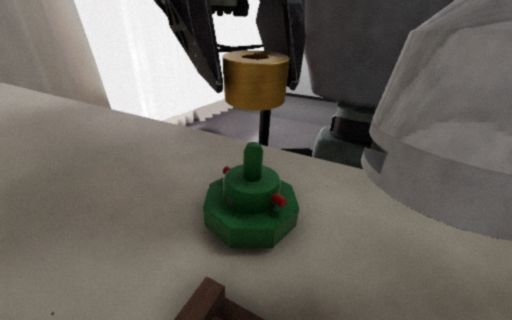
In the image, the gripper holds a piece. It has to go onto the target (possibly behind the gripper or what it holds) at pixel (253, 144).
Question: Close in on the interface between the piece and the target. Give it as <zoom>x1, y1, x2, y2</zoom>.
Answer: <zoom>160, 10, 300, 150</zoom>
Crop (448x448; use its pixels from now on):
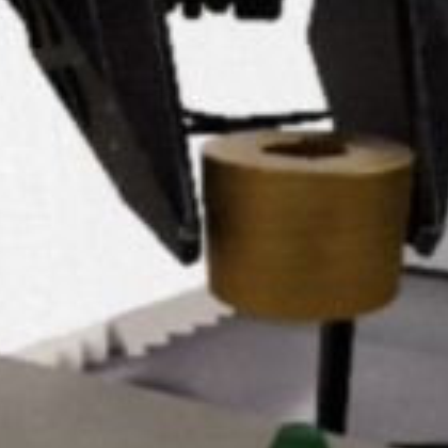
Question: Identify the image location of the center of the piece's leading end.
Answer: [303, 284]
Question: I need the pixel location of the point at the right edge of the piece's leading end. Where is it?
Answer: [399, 287]
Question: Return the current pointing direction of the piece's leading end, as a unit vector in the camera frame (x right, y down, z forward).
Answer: [-0.03, 0.81, 0.58]
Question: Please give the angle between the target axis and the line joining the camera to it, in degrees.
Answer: 66 deg
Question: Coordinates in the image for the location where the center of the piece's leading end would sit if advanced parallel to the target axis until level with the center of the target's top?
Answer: [297, 409]
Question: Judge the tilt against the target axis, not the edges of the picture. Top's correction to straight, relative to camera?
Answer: 7° away from the camera.
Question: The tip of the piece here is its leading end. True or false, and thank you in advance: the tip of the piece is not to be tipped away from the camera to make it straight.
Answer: True
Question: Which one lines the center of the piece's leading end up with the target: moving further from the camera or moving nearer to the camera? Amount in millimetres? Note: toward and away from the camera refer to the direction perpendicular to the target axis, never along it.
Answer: nearer, 7.3 mm
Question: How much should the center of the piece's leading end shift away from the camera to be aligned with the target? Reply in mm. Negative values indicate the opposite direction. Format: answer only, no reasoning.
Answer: -7.3
